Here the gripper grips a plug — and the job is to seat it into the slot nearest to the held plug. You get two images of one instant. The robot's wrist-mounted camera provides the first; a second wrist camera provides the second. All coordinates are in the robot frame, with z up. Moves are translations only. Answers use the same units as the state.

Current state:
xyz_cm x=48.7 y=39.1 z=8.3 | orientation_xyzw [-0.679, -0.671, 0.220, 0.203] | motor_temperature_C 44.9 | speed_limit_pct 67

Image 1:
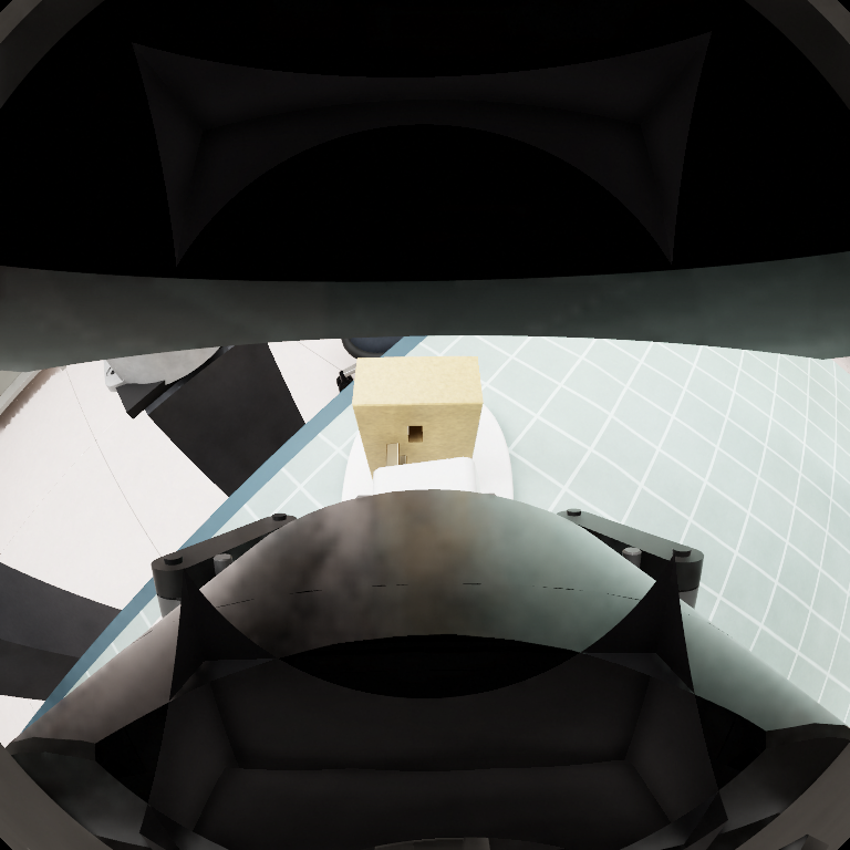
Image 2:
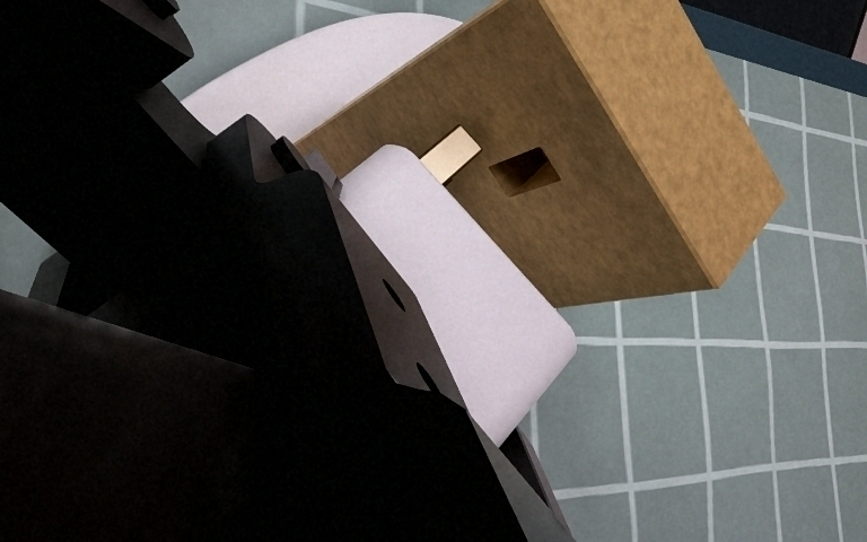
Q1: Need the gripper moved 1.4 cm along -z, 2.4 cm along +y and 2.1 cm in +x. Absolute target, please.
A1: x=50.8 y=41.5 z=6.9
